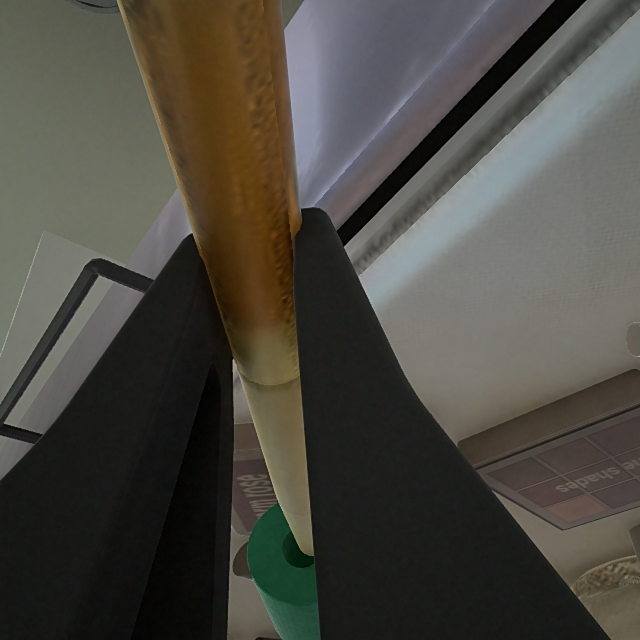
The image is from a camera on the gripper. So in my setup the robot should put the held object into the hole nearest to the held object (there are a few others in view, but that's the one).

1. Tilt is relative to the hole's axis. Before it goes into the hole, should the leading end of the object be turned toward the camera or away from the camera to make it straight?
toward
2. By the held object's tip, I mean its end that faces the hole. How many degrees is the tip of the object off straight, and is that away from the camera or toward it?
5°, away from the camera
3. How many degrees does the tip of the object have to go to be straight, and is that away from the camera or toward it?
5°, toward the camera
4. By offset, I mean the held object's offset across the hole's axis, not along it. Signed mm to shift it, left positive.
3.1 mm
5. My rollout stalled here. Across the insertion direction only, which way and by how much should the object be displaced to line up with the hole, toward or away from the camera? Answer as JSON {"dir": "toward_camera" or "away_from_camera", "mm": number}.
{"dir": "away_from_camera", "mm": 7.1}
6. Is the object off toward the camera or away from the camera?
toward the camera
